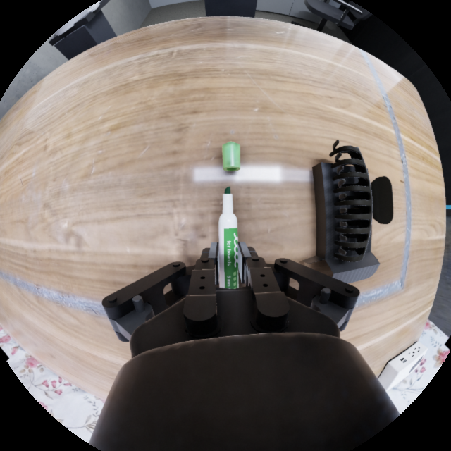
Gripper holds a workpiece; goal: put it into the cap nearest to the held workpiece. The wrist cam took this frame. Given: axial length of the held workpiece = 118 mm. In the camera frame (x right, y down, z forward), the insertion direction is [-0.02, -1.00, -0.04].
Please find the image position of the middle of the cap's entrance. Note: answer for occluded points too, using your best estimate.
[231, 169]
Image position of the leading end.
[228, 186]
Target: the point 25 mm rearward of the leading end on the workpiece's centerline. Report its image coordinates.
[228, 215]
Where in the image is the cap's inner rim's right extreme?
[237, 168]
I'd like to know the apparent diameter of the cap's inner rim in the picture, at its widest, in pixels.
10 px
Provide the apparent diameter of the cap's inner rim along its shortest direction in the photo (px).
3 px
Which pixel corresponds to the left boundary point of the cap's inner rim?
[226, 169]
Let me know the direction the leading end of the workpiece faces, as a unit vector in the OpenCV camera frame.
[-0.02, -1.00, -0.10]
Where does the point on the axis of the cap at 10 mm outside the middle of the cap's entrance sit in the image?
[232, 179]
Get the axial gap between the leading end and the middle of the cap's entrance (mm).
17 mm
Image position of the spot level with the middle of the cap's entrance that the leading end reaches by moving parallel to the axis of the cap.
[227, 166]
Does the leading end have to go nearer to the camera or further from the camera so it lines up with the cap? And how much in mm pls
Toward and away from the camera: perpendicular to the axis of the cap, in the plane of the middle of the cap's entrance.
Hard to tell from this view: somewhere between 5 mm further and 19 mm further. A closer look or another angle would help.
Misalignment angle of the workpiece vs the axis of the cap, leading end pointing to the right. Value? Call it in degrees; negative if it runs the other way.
0
